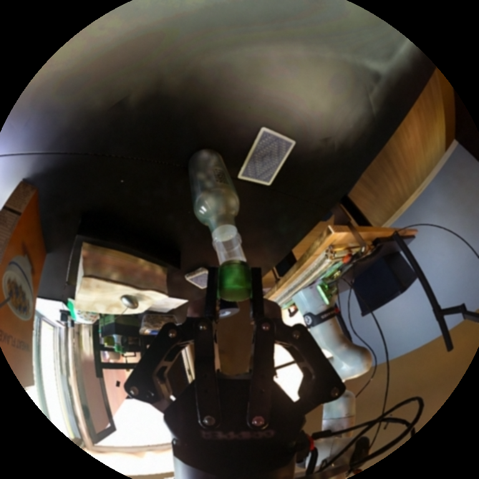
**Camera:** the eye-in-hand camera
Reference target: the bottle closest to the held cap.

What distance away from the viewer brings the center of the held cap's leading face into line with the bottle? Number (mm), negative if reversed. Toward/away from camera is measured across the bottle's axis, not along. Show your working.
Leading end at [235, 269], bottle at [233, 264]
Gap along the axis ≈ 3.8 mm
Pushed straight on, it lands at [234, 265]
Its miss has a component of 1.3 px away from the viewer
Scale that way ≈ 0.59 px/mm
Offset = 1.3 / 0.59 = 2.2 mm
=> -2.2
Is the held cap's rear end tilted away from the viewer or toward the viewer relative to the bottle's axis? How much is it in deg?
10° toward
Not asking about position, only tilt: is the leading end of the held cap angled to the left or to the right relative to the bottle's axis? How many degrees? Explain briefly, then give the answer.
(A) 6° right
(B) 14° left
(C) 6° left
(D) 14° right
Leading end at [235, 269]
20 mm back along its center line: [234, 291]
If it were straight, that would be at [242, 292]
The difference has a component of 6.9 px to the left
At about 1.38 px/mm, that's 6.9 / 1.38 = 5.0 mm
Its rear end leans asin(5.0 / 20) = 14° that way, so its leading end points to the right
=> D
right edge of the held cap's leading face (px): [251, 267]
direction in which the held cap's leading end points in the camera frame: [0.00, -0.71, 0.70]
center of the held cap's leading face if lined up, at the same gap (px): [234, 268]
